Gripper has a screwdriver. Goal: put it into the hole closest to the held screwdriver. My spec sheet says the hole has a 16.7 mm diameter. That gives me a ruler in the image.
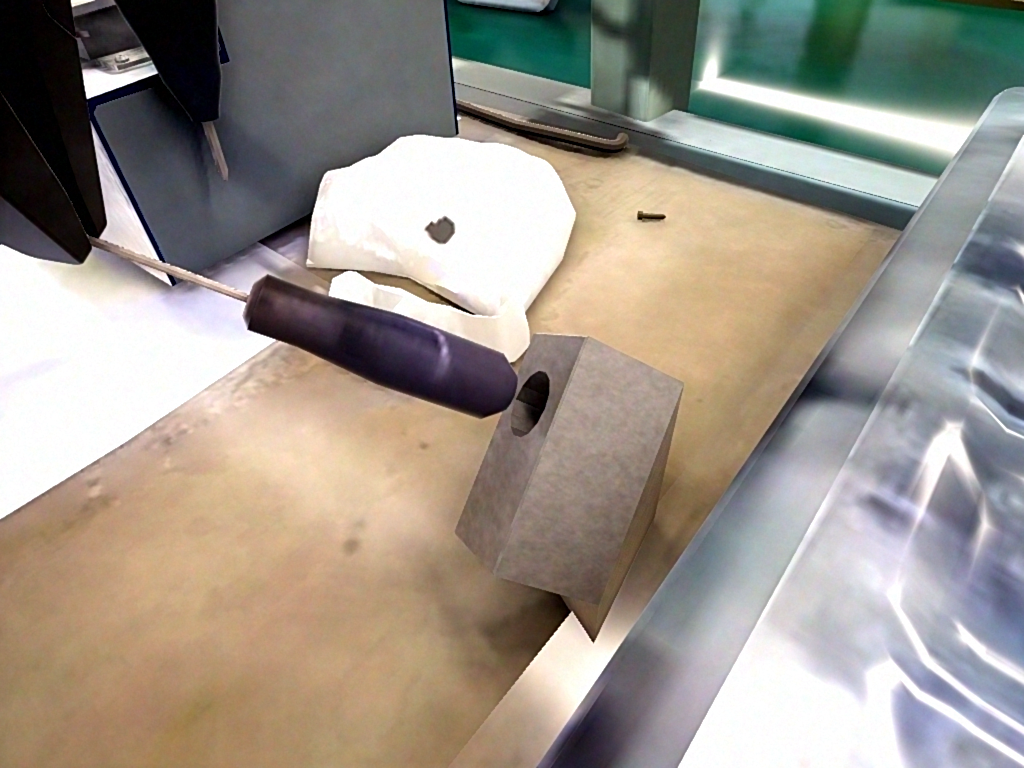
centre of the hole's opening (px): [529, 403]
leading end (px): [507, 392]
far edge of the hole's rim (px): [516, 398]
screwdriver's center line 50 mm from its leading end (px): [287, 312]
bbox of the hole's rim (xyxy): [510, 371, 549, 437]
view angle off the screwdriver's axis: 69°
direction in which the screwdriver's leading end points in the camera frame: [0.88, 0.32, 0.36]
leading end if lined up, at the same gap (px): [506, 394]
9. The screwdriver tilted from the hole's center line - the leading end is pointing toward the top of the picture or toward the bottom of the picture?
up
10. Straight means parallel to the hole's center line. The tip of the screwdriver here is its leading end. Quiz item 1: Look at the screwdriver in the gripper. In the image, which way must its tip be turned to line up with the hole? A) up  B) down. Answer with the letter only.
B
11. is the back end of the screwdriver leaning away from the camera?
yes
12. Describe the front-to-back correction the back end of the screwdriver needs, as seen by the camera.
Leaning toward the camera
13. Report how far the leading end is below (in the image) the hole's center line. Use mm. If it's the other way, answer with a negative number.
-0.5
